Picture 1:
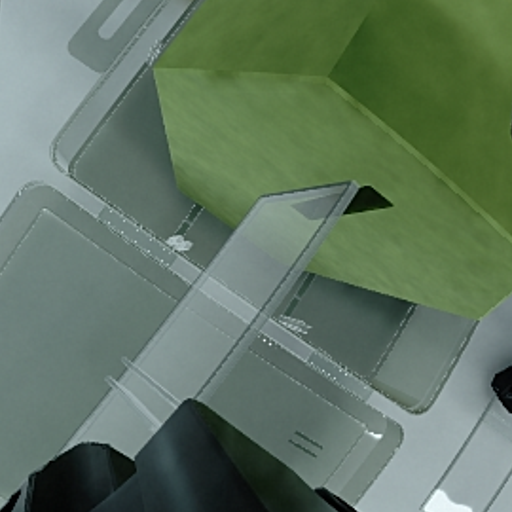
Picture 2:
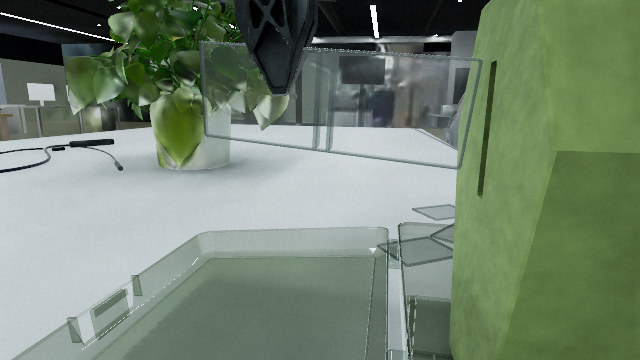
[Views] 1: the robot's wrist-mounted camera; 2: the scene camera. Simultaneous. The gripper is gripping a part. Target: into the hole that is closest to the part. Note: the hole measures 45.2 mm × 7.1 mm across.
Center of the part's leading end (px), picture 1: (303, 191)
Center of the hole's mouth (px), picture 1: (334, 205)
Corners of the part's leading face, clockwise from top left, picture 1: (259, 195), (354, 179), (360, 186), (265, 200)
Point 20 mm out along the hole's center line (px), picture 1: (289, 278)
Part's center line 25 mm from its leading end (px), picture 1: (236, 282)
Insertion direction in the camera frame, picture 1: [0.57, -0.81, 0.15]
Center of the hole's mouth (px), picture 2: (486, 131)
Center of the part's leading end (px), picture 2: (471, 117)
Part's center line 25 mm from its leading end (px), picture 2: (400, 110)
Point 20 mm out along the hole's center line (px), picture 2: (424, 130)
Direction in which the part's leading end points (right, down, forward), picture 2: [0.96, 0.15, -0.23]
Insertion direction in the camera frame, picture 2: [0.98, 0.05, -0.18]
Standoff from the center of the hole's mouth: 0.0033 m
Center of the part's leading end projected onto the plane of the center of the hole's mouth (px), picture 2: (481, 117)
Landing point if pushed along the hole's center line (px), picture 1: (311, 179)
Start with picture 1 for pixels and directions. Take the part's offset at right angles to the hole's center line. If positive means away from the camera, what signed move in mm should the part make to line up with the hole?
+7.0 mm
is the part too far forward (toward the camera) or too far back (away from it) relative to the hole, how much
too far forward, 7.0 mm
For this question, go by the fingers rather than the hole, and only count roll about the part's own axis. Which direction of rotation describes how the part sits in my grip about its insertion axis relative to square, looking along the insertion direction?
Clockwise
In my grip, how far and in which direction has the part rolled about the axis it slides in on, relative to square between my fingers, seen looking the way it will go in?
8° clockwise
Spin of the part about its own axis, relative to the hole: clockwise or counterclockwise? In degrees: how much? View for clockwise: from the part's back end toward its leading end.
Clockwise, 8°
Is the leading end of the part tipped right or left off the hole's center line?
Right
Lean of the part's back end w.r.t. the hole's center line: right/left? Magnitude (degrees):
Left, 3°
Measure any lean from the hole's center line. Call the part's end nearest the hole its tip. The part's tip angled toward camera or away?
away
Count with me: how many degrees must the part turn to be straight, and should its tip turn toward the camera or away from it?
6 degrees, toward the camera.
